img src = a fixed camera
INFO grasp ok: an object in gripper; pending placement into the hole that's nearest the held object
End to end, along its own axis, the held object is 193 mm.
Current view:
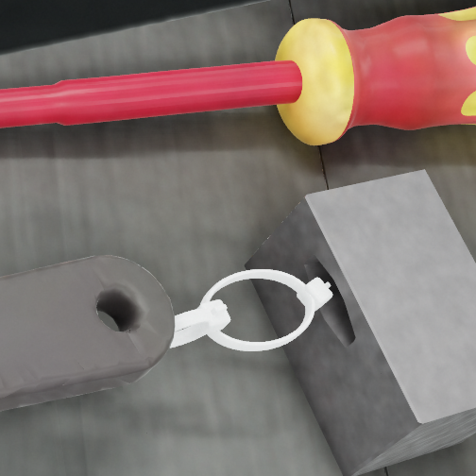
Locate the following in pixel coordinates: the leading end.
(329, 291)

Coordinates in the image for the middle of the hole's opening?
(329, 300)

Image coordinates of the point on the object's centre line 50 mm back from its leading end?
(98, 347)

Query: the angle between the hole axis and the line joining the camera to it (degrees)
54 deg

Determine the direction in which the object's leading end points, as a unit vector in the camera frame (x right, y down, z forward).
[0.88, -0.19, 0.44]

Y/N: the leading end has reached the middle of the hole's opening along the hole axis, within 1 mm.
yes

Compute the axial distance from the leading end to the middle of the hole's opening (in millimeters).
0.1 mm

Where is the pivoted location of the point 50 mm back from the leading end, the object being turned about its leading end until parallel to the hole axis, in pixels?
(93, 350)

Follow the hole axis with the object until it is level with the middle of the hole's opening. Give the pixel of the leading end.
(330, 291)

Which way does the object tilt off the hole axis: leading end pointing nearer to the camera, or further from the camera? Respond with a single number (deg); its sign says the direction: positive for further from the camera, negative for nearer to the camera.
2

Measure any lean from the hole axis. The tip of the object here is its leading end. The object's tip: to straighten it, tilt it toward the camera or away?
Toward, by 2°.

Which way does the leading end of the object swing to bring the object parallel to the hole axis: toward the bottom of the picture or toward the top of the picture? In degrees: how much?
0 deg

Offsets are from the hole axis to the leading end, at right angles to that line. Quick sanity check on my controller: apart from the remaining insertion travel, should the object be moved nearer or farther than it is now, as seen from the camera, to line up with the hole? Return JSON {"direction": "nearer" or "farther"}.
{"direction": "farther"}

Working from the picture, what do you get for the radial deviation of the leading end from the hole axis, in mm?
1.8 mm
